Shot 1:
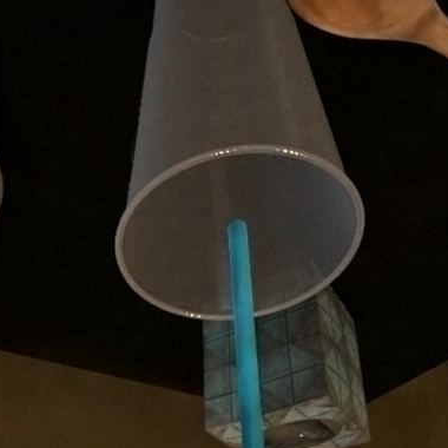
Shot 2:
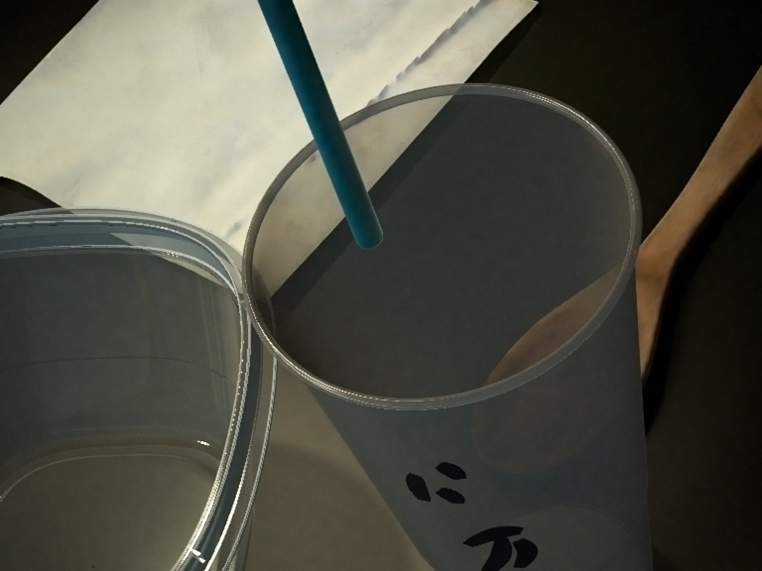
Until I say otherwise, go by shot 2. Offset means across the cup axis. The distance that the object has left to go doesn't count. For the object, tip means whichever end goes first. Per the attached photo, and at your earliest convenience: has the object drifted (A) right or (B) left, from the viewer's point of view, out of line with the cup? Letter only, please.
B

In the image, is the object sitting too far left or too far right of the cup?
Left

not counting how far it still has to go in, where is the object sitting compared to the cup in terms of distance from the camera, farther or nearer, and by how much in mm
farther, 4 mm

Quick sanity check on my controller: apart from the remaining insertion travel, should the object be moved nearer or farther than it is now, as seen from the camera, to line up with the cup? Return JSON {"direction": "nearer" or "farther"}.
{"direction": "nearer"}
